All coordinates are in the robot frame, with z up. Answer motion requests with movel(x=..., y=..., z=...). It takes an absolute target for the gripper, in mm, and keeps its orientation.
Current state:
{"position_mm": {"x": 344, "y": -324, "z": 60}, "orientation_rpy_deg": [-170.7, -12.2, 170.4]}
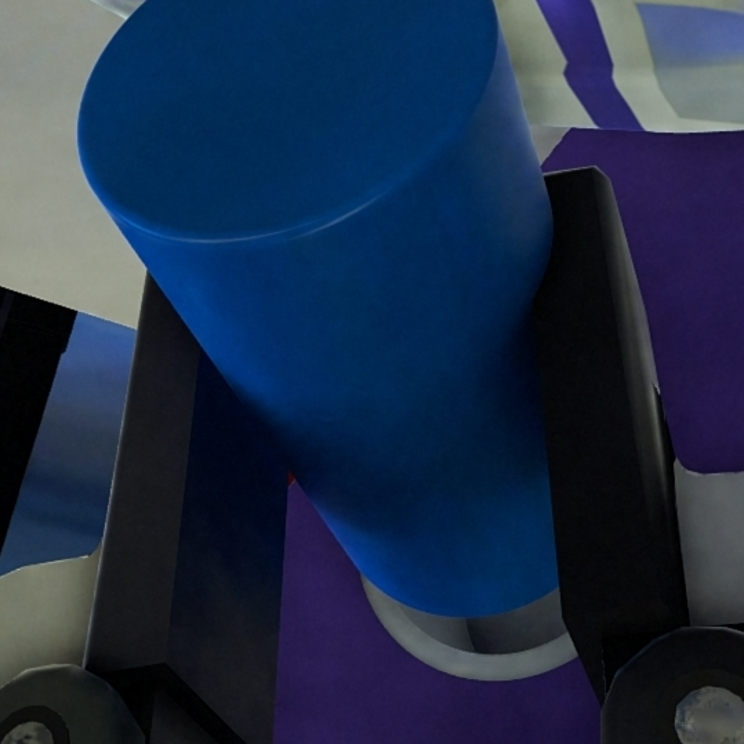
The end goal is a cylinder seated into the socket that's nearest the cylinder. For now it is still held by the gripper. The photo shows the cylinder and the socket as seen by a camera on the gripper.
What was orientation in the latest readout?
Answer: [-170.7, -12.2, 170.4]
